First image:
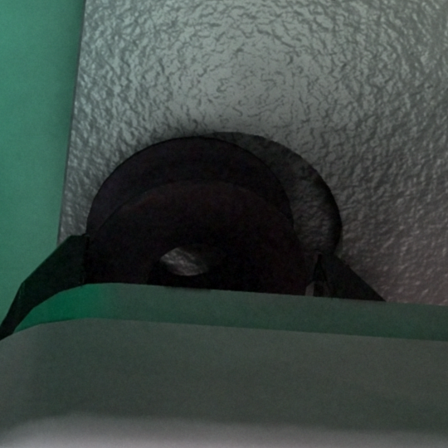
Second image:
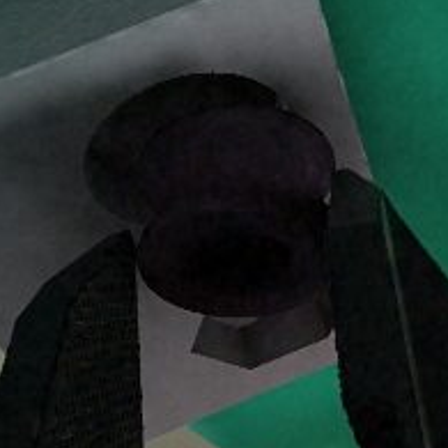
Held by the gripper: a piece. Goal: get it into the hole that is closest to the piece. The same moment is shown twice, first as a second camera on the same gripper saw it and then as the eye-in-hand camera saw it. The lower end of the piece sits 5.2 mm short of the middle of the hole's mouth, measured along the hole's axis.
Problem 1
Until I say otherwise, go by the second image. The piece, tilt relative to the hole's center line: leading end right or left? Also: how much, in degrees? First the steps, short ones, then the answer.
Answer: Leading end at x=236, y=169
10 mm back along its center line: x=240, y=223
If it were straight, that would be at x=252, y=219
The difference has a component of 13.2 px left
At about 6.39 px/mm, that's 13.2 / 6.39 = 2.1 mm
Its rear end leans asin(2.1 / 10) = 12° that way, so its leading end points right
=> right, 12°
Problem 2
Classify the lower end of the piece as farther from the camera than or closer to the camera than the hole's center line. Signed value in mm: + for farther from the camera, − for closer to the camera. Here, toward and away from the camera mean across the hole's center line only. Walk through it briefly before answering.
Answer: The second image: leading end at x=236, y=169, hole at x=191, y=153
The first image: leading end at x=189, y=235, hole at x=230, y=238
Let g be the gap along the axis, d the offset away from the second image's camera, and s the offset to the right in the second image
s ≈ 6.5 mm
In the second image it looks 4.6 mm out along the axis: 0.77 g + 0.63 d - 0.02 s = 4.6
In the first image it looks 0.9 mm out along the axis: 0.45 g - 0.89 d - 0.06 s = 0.9
Solving: g = 5.2 mm, d = 1.2 mm
=> +1.2
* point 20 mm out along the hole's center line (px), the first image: x=217, y=299
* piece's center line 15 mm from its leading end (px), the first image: x=197, y=283
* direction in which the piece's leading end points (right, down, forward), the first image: [-0.08, -0.39, 0.92]
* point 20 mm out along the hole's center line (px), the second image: x=218, y=255
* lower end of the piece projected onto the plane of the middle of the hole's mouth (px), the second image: x=229, y=146
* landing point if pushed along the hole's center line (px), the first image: x=193, y=221
